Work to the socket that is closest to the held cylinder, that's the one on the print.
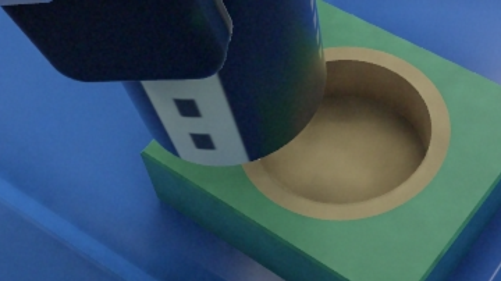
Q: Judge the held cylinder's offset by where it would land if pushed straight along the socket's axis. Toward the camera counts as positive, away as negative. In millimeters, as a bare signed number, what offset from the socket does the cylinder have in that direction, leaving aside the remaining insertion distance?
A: 2.0

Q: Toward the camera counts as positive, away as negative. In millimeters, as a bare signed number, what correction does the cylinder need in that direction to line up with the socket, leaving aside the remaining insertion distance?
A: -2.0

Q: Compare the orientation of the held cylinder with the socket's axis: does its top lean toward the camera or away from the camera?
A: toward

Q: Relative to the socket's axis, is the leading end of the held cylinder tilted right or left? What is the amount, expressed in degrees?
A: 4 degrees right

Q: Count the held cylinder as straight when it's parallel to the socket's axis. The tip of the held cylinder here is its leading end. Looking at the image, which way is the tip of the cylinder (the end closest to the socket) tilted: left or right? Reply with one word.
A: right

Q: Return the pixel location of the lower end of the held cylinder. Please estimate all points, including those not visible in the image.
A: [231, 84]

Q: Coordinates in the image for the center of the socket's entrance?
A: [340, 128]

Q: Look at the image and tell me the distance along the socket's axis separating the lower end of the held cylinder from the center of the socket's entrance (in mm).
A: 18.0

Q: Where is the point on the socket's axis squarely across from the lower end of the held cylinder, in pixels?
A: [339, 60]

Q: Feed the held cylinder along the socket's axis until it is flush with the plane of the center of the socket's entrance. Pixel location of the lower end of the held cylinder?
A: [244, 149]
